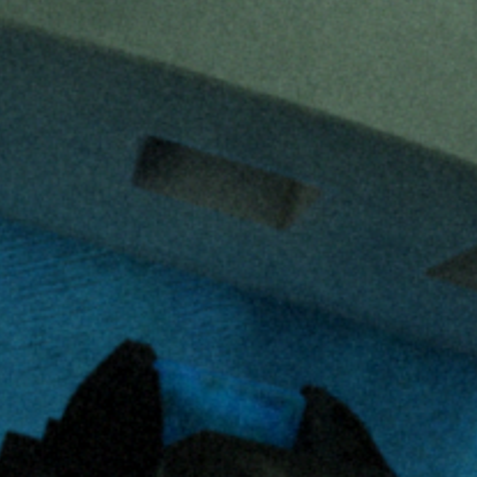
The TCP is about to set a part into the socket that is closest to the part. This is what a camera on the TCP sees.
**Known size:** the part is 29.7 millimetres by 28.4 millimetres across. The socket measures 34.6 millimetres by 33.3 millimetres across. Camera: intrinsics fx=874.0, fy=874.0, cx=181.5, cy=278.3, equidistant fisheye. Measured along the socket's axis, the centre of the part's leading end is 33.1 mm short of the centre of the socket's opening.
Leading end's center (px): (220, 372)
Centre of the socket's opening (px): (219, 187)
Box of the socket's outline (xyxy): [130, 132, 326, 231]
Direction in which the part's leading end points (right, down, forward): [0.26, -0.96, 0.08]
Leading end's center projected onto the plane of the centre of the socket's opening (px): (264, 207)

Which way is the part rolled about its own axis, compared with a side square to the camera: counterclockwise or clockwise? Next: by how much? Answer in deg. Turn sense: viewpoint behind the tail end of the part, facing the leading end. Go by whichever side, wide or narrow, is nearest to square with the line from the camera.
10° clockwise

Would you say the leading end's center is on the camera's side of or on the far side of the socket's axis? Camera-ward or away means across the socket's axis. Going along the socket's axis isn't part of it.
Far side

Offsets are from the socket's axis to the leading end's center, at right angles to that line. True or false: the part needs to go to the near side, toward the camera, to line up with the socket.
True

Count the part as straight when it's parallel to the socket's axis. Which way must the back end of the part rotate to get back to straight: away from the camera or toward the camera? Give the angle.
Toward the camera, 6°

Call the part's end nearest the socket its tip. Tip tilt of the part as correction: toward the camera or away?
As correction, the tip should be tilted 6° away from the camera.

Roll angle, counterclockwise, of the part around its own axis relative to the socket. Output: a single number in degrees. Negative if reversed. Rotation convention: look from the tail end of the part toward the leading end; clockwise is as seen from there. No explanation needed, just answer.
-3

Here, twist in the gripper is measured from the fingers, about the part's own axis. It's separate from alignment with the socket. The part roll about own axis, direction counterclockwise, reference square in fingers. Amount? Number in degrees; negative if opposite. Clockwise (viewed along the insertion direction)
-1
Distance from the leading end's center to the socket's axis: 0.0108 m
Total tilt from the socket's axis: 6°
